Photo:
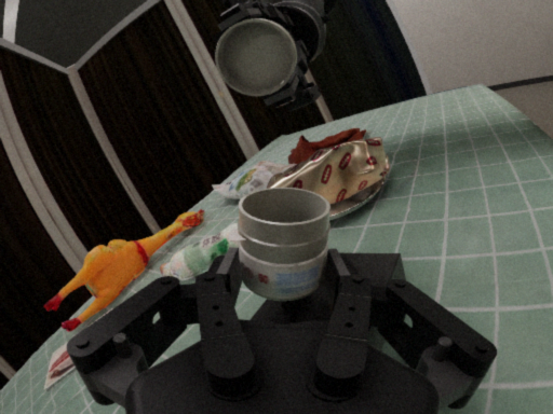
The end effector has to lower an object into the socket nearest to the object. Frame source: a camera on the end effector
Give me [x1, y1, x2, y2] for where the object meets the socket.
[180, 160, 400, 380]
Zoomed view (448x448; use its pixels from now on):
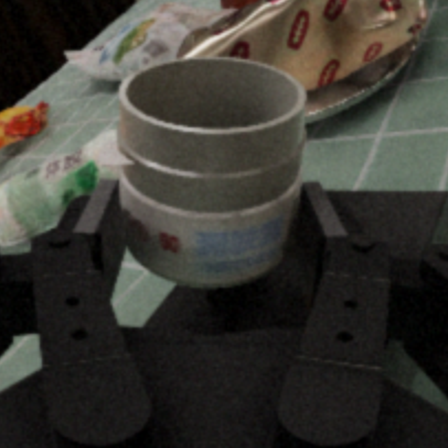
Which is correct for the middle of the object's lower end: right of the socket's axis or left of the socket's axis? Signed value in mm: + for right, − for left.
-14
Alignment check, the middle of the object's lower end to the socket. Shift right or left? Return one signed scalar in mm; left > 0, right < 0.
-14
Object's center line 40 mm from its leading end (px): (212, 110)
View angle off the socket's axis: 48.7°
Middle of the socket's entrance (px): (284, 272)
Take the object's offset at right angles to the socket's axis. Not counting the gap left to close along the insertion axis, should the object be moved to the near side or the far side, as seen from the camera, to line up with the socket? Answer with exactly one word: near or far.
near
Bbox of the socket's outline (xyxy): [207, 215, 365, 340]
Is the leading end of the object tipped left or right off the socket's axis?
Left
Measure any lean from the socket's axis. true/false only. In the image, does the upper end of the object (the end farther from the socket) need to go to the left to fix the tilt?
true
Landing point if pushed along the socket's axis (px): (237, 285)
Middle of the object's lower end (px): (208, 235)
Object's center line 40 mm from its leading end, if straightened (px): (143, 121)
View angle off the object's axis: 50.9°
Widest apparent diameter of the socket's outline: 169 px
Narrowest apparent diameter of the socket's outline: 110 px
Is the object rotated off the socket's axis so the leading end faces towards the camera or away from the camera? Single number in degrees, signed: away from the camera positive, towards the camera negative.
8.0
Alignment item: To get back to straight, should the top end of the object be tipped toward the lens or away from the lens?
The top end should be tipped 8.0° away from the lens.
